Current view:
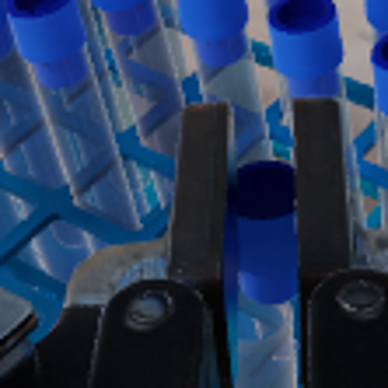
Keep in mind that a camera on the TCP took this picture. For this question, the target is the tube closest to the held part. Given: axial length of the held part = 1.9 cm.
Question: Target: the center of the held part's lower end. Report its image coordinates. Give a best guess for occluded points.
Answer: (273, 284)
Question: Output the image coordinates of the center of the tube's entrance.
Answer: (253, 315)
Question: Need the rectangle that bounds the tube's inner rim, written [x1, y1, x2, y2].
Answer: [220, 290, 286, 340]
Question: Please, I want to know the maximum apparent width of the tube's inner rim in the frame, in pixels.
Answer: 66 px
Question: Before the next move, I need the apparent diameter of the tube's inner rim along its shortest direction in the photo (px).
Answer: 50 px
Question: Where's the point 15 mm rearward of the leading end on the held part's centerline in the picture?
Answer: (267, 208)
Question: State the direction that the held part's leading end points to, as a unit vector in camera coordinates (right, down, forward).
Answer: [0.02, 0.84, 0.55]
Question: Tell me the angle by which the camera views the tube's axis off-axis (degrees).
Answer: 41°
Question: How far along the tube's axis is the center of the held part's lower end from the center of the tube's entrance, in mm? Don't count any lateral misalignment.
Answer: 4.6 mm
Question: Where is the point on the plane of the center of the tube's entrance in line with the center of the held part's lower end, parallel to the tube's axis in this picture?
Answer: (274, 304)
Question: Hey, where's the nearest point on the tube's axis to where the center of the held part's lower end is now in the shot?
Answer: (251, 294)
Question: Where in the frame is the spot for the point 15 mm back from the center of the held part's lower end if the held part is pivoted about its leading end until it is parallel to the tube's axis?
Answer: (267, 213)
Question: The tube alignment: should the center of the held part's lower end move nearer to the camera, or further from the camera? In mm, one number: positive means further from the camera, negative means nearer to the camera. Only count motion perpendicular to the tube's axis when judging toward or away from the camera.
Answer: -1.6
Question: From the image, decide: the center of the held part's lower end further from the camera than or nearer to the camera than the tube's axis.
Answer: further
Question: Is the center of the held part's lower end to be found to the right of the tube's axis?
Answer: yes
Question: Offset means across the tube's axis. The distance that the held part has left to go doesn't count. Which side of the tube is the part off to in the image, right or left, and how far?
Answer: Right, 3.4 mm
